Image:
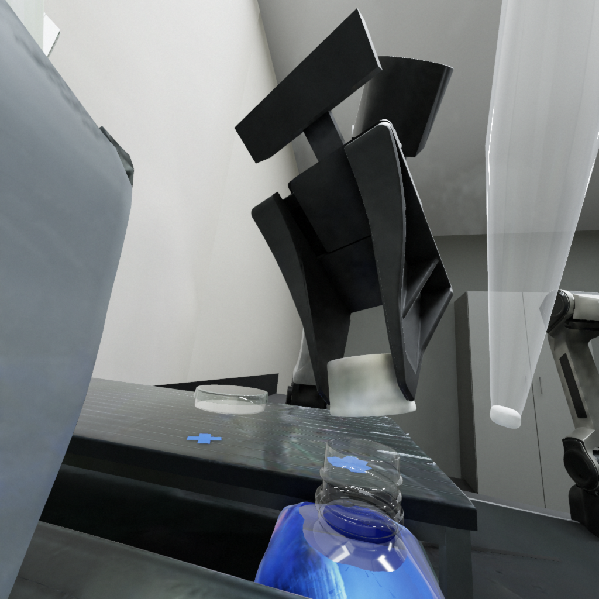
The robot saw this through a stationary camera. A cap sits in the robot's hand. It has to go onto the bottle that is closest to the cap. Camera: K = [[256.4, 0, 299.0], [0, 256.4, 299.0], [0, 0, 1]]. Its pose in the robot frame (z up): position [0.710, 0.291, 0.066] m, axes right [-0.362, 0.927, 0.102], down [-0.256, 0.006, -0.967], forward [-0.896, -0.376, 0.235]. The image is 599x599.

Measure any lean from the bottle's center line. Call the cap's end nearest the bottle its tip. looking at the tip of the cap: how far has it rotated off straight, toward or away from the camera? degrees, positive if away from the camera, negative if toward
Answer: -3°
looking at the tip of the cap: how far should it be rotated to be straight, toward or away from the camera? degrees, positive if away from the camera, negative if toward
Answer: +3°
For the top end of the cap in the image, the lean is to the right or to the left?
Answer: left
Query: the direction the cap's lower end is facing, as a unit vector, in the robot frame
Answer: [0.03, 0.20, -0.98]
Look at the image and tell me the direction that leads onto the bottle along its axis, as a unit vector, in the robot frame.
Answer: [0.00, 0.00, -1.00]
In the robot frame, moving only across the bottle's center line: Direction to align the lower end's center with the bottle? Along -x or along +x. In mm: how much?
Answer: 1.9 mm +x
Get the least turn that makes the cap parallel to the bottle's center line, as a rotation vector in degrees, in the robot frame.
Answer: [-12, 2, 0]
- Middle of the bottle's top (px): (362, 447)
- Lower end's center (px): (372, 412)
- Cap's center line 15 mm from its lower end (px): (366, 379)
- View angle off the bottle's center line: 75°
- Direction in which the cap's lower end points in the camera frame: [0.08, 0.94, -0.34]
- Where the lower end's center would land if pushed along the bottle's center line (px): (370, 448)
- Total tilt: 12°
